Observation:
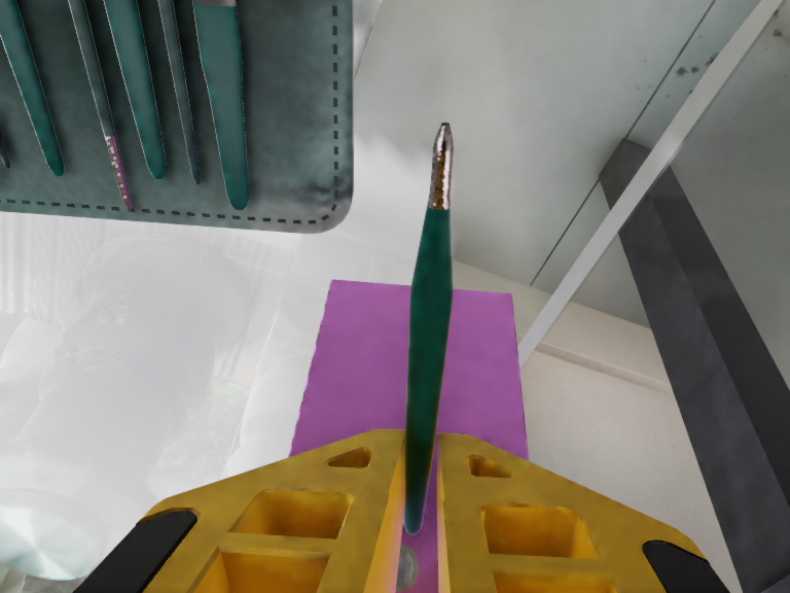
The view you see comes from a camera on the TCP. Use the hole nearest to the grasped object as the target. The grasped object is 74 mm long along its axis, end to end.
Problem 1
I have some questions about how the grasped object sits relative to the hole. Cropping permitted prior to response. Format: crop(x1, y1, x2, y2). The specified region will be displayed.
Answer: crop(280, 360, 510, 590)
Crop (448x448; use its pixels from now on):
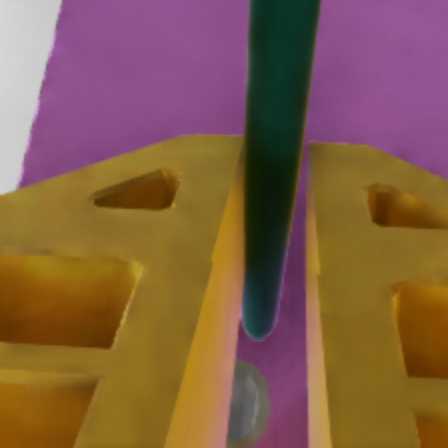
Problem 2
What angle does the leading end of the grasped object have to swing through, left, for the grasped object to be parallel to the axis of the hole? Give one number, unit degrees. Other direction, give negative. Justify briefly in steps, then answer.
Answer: Leading end at (257, 334)
30 mm back along its center line: (276, 113)
If it were straight, that would be at (283, 104)
The difference has a component of 6.0 px left
At about 14.0 px/mm, that's 6.0 / 14.0 = 0.4 mm
Its rear end leans asin(0.4 / 30) = 1° that way, so its leading end points right
So: 1
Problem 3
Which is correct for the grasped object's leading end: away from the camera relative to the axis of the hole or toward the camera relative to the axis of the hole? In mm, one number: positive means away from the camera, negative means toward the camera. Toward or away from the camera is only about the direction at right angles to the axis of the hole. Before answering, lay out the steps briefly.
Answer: Leading end at (257, 334), hole at (209, 400)
Gap along the axis ≈ 8.1 mm
Pushed straight in, it lands at (252, 383)
Its miss has a component of 21.8 px away from the camera
Scale that way ≈ 10.51 px/mm
Offset = 21.8 / 10.51 = 2.1 mm
So: 2.1
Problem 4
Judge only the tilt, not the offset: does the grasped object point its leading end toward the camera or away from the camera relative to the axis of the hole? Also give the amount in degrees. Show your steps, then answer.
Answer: If it were straight, the grasped object would be seen about 31° from end-on
It's seen about 30° from end-on
Its rear end leans 31 - 30 = 1° toward the camera, so its leading end points away from the camera
So: 1° away
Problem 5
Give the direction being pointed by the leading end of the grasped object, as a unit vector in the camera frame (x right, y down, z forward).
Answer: [-0.03, 0.76, 0.65]
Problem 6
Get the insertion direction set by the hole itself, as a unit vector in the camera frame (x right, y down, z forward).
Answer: [-0.04, 0.77, 0.63]
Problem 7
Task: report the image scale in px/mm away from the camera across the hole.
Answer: 10.6
